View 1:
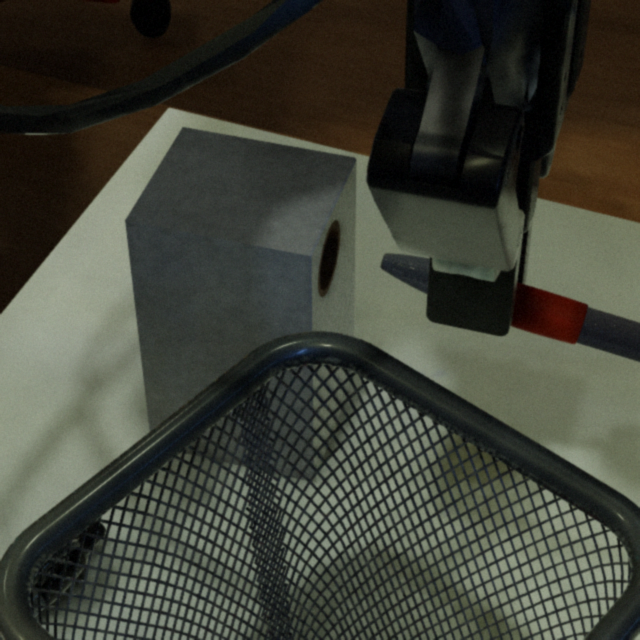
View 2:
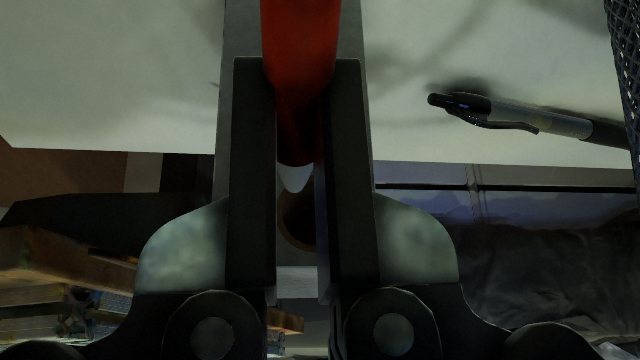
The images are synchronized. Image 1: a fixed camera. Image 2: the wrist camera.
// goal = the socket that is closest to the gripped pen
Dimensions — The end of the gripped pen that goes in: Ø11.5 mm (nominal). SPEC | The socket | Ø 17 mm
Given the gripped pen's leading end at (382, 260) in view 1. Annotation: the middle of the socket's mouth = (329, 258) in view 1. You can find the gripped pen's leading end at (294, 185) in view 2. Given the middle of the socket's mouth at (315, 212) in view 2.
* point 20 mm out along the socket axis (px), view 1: (403, 273)
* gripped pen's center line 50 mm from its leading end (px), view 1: (565, 318)
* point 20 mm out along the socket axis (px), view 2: (321, 182)
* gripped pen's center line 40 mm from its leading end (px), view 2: (298, 52)
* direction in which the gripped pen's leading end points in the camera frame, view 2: [-0.06, 0.52, 0.85]
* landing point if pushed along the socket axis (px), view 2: (293, 204)
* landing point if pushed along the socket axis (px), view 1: (335, 251)
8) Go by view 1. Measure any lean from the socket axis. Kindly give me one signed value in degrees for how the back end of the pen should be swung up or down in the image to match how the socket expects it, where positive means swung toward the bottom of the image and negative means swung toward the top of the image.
-6.7°
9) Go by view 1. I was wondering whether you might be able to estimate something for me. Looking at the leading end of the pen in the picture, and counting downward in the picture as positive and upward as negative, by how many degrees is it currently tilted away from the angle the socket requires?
-6.7°
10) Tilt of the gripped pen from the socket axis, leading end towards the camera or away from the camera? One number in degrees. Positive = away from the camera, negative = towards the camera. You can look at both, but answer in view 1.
-5.8
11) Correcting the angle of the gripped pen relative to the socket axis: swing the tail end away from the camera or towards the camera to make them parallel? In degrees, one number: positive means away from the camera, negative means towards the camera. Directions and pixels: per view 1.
-5.8
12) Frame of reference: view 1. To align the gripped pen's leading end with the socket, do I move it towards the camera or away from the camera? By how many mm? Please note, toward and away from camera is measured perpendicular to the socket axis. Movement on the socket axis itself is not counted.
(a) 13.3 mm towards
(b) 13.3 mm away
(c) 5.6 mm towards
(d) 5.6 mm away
c
